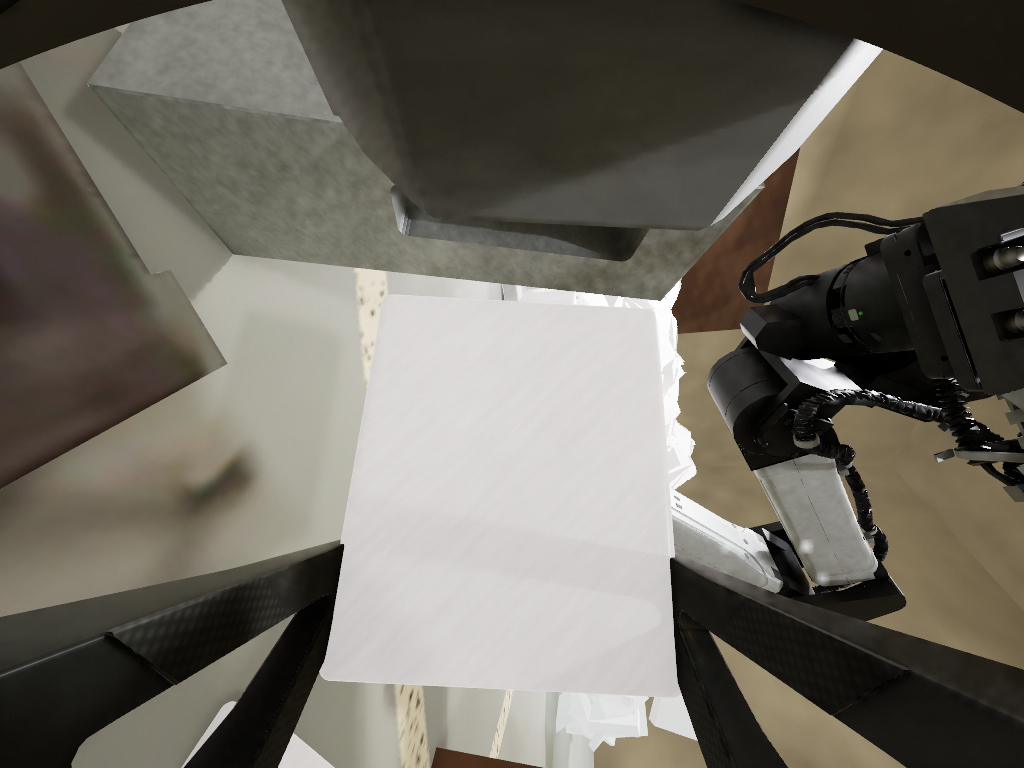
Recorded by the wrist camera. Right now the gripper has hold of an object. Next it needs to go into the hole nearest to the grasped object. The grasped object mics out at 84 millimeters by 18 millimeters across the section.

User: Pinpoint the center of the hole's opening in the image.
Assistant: (522, 227)
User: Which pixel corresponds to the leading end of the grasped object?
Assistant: (519, 312)
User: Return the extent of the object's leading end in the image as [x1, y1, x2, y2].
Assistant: [382, 290, 657, 330]
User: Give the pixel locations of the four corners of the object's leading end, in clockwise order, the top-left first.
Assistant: (382, 290), (657, 306), (637, 330), (398, 317)
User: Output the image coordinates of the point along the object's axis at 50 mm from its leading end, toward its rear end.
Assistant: (511, 470)
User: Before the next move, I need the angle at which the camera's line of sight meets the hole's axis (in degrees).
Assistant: 45°
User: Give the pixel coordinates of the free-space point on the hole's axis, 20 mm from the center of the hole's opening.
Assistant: (521, 274)
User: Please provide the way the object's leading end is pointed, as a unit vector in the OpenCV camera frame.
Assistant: [0.05, -0.96, 0.29]
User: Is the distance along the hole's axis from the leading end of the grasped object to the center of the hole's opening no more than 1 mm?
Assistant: no
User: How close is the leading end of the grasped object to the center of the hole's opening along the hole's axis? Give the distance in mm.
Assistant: 33.2 mm
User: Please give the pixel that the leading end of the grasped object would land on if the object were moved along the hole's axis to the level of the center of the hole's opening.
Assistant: (521, 232)
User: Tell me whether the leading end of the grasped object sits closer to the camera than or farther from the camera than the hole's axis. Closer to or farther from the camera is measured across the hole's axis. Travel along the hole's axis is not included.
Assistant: farther
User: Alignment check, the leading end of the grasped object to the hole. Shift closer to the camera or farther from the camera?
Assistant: closer
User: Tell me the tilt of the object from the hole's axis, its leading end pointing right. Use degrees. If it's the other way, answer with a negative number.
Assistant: 1
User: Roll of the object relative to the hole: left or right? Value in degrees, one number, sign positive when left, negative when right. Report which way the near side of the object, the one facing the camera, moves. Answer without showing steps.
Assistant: 6
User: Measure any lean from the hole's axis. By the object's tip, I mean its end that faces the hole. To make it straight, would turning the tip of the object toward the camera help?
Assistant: No
